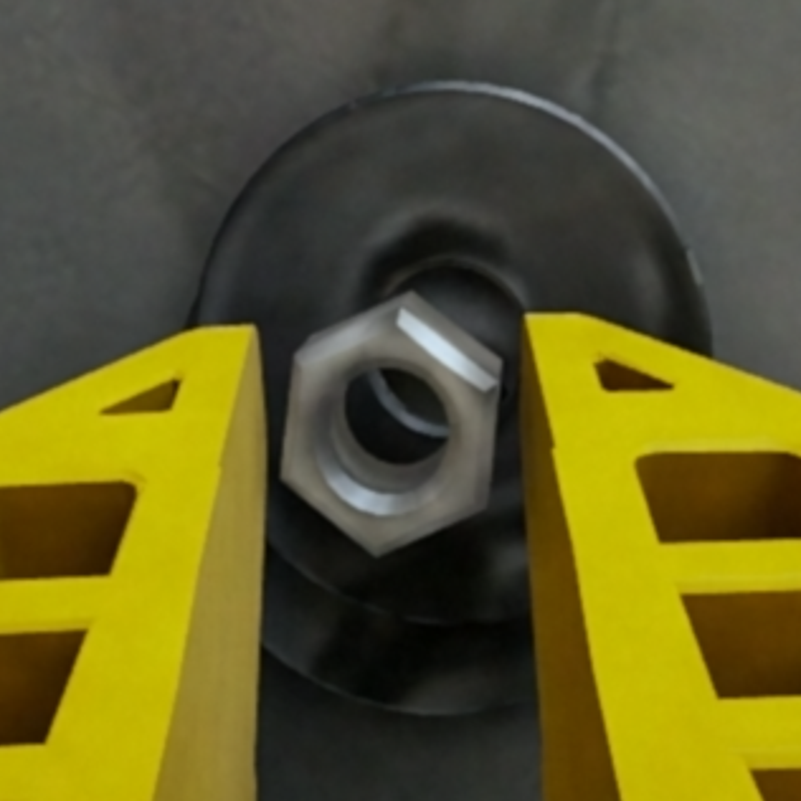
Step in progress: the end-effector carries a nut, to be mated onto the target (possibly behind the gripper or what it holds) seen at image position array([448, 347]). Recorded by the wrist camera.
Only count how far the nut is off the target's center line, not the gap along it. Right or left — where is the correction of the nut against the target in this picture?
Right
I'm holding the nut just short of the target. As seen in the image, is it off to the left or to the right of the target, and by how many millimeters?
To the left, 3.5 mm
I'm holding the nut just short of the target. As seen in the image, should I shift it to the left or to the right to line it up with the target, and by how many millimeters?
To the right, 3.5 mm
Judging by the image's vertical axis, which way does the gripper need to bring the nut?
Up
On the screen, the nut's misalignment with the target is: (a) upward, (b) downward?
(b) downward
